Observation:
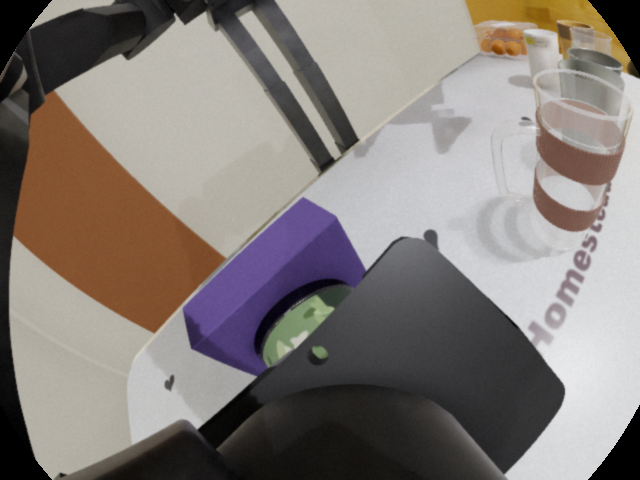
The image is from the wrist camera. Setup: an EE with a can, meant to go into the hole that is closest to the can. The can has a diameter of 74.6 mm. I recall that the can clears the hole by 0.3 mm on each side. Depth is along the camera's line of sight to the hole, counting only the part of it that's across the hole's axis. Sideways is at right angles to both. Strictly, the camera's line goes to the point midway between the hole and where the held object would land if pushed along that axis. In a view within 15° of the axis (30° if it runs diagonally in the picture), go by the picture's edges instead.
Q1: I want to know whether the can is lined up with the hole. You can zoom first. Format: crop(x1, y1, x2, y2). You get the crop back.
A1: crop(230, 230, 410, 410)
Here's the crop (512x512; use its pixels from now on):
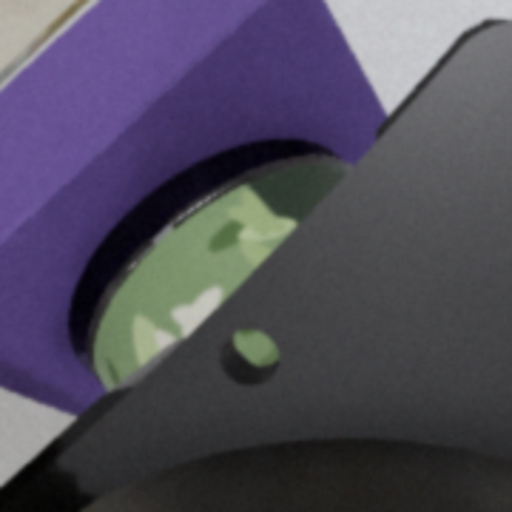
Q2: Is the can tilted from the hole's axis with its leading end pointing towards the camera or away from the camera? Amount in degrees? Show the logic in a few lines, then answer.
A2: Leading end at [238, 288]
10 mm back along its center line: [263, 319]
If it were straight, that would be at [262, 318]
The difference has a component of 1.6 px away from the camera
At about 2.32 px/mm, that's 1.6 / 2.32 = 0.7 mm
Its tail end leans asin(0.7 / 10) = 4° that way, so its leading end points towards the camera
So: towards, 4°
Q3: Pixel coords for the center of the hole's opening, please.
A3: [224, 278]
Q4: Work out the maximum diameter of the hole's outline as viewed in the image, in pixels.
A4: 331 px
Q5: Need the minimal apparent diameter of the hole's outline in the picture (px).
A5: 189 px
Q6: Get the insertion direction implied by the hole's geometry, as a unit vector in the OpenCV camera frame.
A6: [-0.54, -0.41, 0.74]
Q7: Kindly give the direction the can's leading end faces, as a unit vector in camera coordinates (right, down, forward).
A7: [-0.56, -0.46, 0.69]
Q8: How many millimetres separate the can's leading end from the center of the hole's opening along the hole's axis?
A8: 4.2 mm
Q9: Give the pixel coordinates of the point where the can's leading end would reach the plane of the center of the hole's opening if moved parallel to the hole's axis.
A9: [228, 276]
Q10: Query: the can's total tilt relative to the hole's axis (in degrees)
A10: 4°
